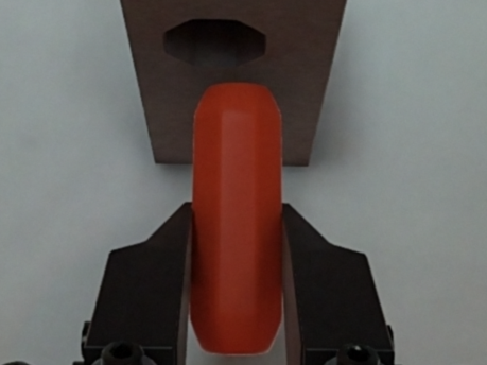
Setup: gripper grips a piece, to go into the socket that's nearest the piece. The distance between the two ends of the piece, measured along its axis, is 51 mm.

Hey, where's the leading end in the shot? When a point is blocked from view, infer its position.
(237, 88)

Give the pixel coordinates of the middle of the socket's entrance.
(214, 44)

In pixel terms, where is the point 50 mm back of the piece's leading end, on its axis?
(235, 348)

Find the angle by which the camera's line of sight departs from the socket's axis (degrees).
62.5 degrees

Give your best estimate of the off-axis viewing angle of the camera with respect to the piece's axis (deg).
77.8 degrees

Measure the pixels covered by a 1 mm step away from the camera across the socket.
2.2

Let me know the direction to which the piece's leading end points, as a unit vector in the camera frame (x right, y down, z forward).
[0.01, -0.95, 0.32]

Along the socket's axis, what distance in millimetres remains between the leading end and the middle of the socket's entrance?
7.1 mm

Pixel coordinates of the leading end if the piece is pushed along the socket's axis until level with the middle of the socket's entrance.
(238, 57)

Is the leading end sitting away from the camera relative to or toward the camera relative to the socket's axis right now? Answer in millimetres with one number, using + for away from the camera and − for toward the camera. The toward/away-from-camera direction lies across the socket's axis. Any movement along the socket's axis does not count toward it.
5.9

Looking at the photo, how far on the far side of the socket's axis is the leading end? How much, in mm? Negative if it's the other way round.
5.9

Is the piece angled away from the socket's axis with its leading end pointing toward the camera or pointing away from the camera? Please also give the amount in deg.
Toward, 12.4 degrees

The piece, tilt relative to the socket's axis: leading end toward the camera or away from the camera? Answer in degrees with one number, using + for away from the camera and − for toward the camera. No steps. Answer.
-12.4
